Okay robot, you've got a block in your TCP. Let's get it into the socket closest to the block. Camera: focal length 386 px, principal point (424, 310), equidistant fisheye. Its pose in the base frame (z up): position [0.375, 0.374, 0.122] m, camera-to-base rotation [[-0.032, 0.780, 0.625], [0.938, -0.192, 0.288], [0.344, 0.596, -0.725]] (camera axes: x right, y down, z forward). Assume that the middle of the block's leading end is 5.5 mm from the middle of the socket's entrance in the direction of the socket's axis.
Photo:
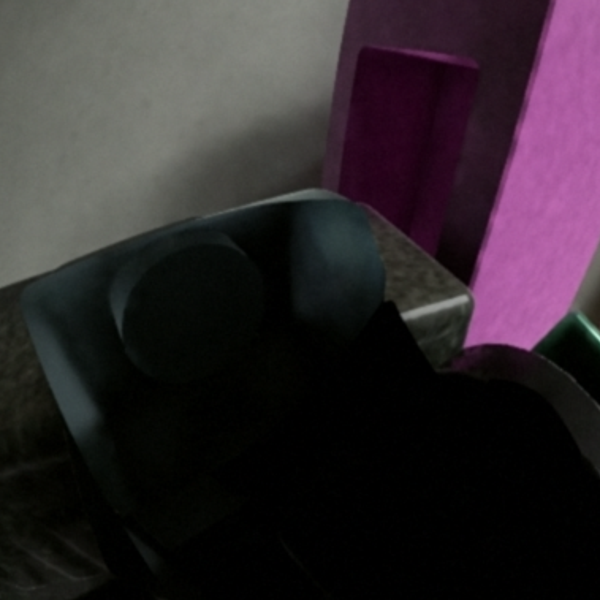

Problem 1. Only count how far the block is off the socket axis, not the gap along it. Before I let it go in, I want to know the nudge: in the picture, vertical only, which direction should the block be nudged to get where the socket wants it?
Up
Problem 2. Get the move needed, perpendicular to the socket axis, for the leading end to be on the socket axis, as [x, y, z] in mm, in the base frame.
[-26.6, -1.8, -17.0]
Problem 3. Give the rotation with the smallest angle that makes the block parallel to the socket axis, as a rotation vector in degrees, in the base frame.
[-7, 0, -3]
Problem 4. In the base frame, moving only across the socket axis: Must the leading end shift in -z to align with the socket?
Yes
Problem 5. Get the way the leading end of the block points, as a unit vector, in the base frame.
[0.11, 0.97, -0.23]
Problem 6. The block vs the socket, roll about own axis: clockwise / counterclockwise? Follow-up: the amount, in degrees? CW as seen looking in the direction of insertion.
1 degree counterclockwise
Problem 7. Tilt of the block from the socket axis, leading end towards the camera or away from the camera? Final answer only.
Towards
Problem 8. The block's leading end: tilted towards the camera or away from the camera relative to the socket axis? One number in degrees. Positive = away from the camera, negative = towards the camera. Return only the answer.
-8
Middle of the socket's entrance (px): (384, 185)
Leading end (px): (398, 358)
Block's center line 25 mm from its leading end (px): (266, 403)
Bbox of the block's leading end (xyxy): [357, 198, 486, 487]
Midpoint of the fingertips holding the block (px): (178, 395)
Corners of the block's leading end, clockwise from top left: (367, 198), (486, 294), (426, 487), (357, 388)
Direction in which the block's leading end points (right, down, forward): [0.82, -0.24, 0.51]
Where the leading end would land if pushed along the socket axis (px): (421, 349)
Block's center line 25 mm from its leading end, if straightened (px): (272, 411)
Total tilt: 8 degrees
